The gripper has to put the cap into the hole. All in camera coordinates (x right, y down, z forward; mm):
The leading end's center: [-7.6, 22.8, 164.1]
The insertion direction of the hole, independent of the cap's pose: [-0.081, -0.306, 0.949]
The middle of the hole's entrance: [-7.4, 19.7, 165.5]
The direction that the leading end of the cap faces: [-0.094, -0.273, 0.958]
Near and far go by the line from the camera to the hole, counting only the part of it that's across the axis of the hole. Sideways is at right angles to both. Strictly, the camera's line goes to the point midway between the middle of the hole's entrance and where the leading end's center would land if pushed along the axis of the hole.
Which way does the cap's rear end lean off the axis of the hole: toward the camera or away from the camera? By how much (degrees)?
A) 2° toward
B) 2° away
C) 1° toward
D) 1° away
A

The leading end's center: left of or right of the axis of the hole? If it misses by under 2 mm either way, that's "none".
none

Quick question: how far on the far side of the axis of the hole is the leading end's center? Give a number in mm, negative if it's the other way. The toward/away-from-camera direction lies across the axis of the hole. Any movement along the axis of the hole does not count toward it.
+2.5

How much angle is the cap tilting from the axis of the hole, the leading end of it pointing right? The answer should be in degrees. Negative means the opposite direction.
-1
